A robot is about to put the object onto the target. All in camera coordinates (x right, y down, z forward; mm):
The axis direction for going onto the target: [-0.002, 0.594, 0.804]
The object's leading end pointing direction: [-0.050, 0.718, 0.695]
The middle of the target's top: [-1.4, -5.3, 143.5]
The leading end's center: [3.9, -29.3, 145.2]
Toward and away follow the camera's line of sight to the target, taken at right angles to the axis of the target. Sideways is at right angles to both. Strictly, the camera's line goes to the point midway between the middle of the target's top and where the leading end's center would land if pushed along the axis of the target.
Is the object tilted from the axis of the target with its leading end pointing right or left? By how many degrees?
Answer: Left, 3°

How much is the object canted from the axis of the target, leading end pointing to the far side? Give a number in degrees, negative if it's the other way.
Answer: -9

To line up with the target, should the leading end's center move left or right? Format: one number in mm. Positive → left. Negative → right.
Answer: 5

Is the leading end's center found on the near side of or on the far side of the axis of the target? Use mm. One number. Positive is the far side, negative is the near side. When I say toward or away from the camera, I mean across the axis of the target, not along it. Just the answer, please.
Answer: 20
